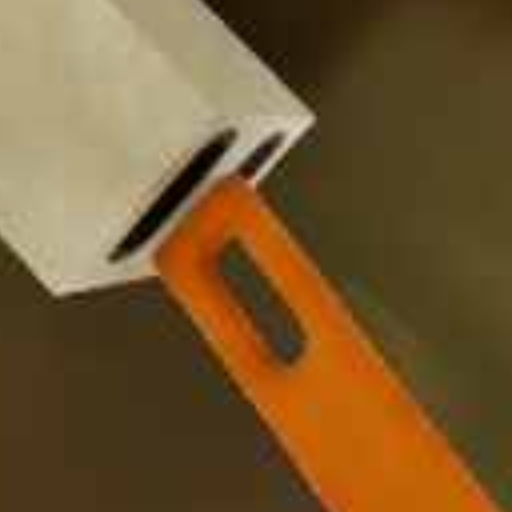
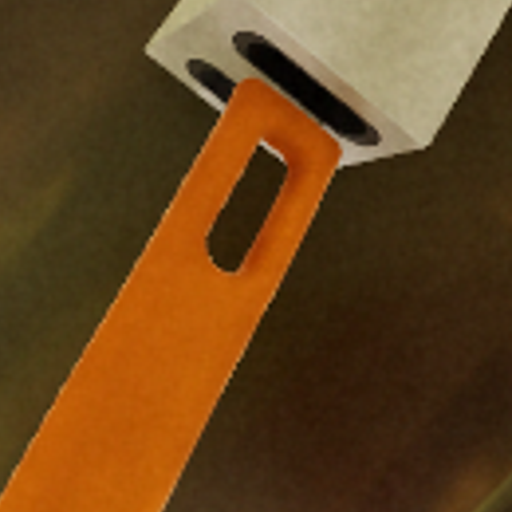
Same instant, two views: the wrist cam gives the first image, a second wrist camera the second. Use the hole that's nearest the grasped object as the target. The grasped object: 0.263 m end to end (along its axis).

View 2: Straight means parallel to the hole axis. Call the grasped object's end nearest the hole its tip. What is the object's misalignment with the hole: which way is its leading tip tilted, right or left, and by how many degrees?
Left, 4.9 degrees
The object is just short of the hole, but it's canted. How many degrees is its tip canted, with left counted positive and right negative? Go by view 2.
+4.9°
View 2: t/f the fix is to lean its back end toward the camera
false
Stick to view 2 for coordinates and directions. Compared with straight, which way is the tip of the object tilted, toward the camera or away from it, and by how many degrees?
Away from the camera, 18.6°
